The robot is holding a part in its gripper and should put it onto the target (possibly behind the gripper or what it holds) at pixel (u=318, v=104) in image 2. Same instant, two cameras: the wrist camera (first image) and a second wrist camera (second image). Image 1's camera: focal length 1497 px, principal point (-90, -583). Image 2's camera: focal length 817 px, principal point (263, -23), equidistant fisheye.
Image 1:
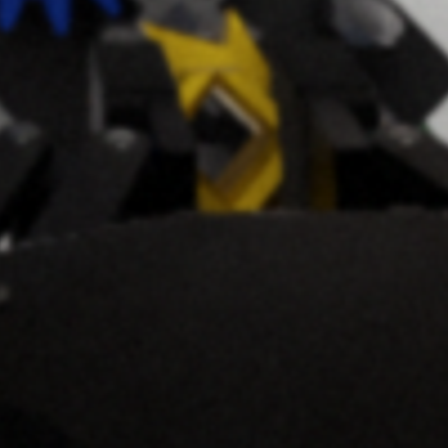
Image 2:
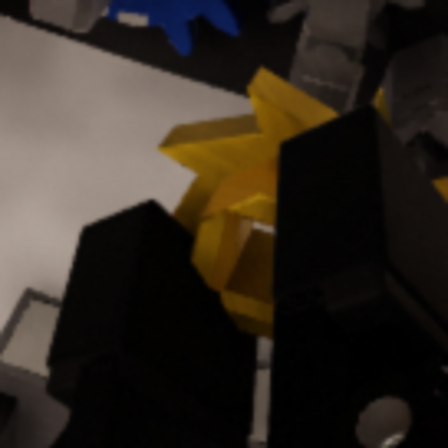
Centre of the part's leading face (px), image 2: (304, 201)
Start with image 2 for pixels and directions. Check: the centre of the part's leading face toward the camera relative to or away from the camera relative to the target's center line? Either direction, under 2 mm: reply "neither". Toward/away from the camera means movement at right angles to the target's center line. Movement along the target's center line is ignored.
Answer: Away
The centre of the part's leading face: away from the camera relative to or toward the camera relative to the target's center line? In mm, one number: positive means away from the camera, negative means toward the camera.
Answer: 5.8
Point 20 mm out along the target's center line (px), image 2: (296, 215)
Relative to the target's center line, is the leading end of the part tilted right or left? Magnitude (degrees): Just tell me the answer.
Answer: Right, 5°
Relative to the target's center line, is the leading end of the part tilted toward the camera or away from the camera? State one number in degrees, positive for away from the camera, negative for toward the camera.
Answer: 7
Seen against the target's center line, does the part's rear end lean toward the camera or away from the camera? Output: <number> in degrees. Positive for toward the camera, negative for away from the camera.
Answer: 7
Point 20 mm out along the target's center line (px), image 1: (242, 109)
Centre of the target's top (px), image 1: (216, 78)
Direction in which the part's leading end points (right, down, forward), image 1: [0.03, 0.37, 0.93]
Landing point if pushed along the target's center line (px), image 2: (314, 146)
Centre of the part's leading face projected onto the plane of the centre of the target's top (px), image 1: (194, 115)
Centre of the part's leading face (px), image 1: (205, 133)
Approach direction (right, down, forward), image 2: [0.16, -0.38, 0.91]
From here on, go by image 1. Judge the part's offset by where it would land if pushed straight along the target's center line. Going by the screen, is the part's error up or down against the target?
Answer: The error is down on the screen.
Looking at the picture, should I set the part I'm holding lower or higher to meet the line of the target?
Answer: higher
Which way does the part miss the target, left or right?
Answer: left
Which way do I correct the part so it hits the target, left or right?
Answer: right
